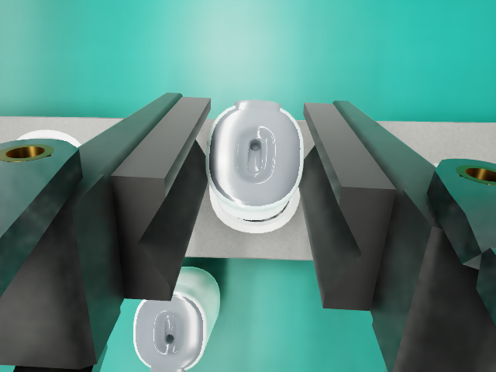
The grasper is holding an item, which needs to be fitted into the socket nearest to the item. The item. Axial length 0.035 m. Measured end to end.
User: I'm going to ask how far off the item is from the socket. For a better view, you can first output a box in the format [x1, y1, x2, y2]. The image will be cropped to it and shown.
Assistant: [140, 100, 330, 290]
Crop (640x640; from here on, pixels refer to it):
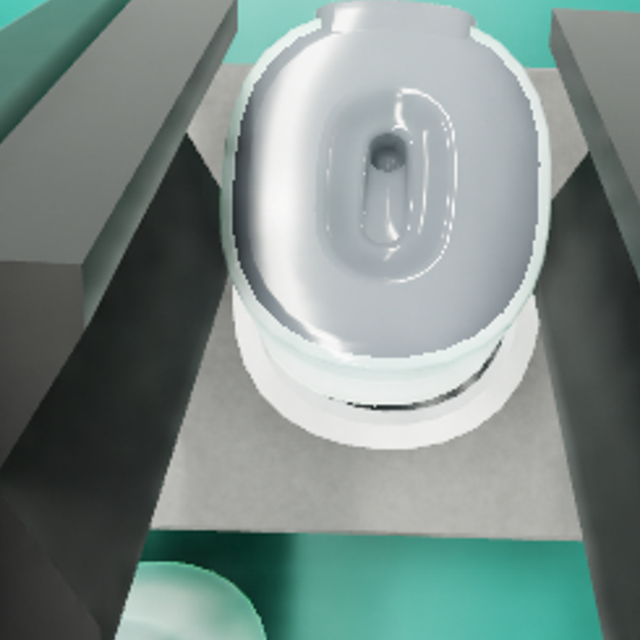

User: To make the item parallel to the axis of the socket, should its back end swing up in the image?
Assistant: No

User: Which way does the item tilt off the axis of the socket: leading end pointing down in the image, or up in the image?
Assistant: Down

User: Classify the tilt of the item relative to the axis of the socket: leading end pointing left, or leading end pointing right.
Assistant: Left

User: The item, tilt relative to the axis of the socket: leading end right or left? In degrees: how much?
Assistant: 2° left

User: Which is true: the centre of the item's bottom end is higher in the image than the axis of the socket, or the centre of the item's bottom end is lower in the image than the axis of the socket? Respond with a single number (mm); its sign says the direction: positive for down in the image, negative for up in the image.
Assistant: -2

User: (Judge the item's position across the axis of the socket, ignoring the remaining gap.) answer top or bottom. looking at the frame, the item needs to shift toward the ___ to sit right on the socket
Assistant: bottom

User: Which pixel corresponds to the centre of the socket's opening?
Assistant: (387, 280)

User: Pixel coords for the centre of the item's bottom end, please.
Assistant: (381, 261)

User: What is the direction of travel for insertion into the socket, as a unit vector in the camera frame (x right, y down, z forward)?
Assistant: [0.04, -0.02, 1.00]

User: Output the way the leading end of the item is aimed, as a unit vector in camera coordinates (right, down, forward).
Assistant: [0.00, 0.15, 0.99]

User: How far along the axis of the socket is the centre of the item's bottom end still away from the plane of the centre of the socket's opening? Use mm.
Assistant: Can't tell exactly from nearly end-on: probably 0 to 10 mm. A look from the side would help.

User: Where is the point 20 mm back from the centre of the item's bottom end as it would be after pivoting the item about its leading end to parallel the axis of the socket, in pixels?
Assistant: (374, 261)

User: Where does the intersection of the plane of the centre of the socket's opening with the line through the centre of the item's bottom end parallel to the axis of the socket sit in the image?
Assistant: (383, 260)
